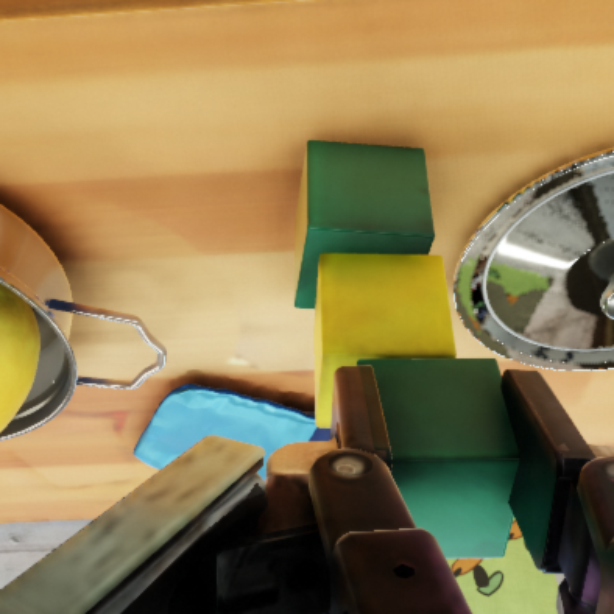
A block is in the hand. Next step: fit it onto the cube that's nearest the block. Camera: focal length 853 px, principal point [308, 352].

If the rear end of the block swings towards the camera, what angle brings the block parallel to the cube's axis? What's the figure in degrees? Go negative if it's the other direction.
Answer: -16

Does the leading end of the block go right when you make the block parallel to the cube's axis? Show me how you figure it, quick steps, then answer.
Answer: Leading end at [420, 409]
20 mm back along its center line: [433, 477]
If it were straight, that would be at [429, 493]
The difference has a component of 5.3 px right
At about 5.03 px/mm, that's 5.3 / 5.03 = 1.1 mm
Its rear end leans asin(1.1 / 20) = 3° that way, so its leading end points left
So: yes

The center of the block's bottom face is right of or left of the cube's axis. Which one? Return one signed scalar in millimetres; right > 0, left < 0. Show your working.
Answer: Leading end at [420, 409], cube at [382, 395]
Gap along the axis ≈ 6.3 mm
Pushed straight on, it lands at [417, 384]
Its miss has a component of 36.2 px right
Scale that way ≈ 4.51 px/mm
Offset = 36.2 / 4.51 = 8.0 mm
So: 8.0

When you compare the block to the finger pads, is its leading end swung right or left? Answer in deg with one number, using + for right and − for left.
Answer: -1

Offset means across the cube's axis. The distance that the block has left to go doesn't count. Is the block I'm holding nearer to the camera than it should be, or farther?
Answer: It's nearer than it should be.
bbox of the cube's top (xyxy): [314, 353, 459, 431]
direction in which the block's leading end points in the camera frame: [-0.03, -0.62, 0.78]
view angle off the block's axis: 43°
